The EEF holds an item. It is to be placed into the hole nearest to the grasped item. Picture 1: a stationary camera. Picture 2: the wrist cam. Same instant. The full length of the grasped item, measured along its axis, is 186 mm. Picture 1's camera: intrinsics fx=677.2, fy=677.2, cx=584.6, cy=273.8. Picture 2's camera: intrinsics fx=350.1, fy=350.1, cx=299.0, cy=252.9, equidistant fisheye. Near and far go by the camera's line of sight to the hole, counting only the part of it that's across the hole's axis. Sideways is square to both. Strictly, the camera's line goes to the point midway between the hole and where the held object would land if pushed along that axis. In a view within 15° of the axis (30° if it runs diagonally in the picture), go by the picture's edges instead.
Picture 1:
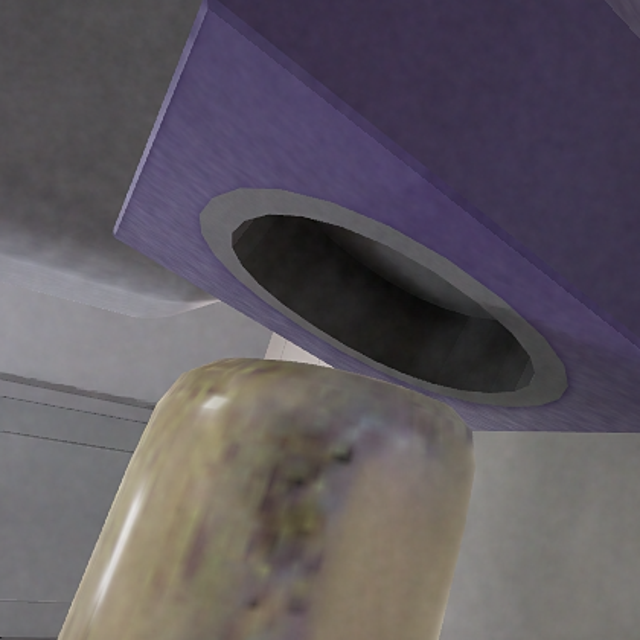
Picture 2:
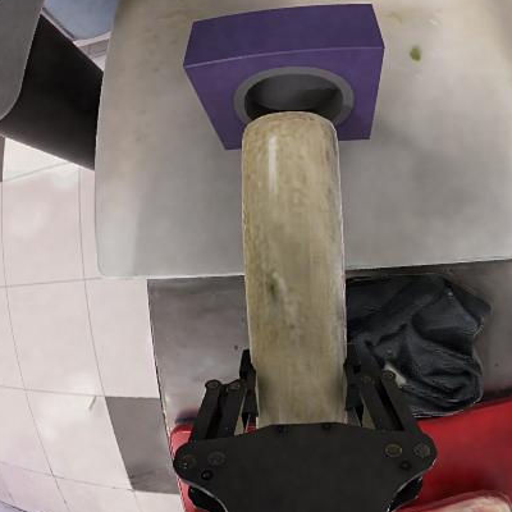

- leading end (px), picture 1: [340, 380]
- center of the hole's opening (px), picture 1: [381, 316]
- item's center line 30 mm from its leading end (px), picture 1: [272, 606]
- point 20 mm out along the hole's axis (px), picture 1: [307, 440]
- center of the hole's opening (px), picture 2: [293, 104]
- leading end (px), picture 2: [289, 122]
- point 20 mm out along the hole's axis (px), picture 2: [295, 137]
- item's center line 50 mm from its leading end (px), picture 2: [293, 223]
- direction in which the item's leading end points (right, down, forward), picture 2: [-0.04, -1.00, 0.00]
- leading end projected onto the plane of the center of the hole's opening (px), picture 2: [288, 105]
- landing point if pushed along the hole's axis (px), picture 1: [377, 320]
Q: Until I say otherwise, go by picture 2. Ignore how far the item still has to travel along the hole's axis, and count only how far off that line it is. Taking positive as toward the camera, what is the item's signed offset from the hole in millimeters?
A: -1 mm
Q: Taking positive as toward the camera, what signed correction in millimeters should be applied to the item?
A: +1 mm
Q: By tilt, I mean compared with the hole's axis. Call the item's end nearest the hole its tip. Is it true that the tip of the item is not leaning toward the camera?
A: No
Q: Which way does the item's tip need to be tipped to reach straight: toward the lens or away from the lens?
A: Away from the lens, by 15°.
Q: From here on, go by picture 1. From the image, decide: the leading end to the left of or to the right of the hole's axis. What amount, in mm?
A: 0 mm
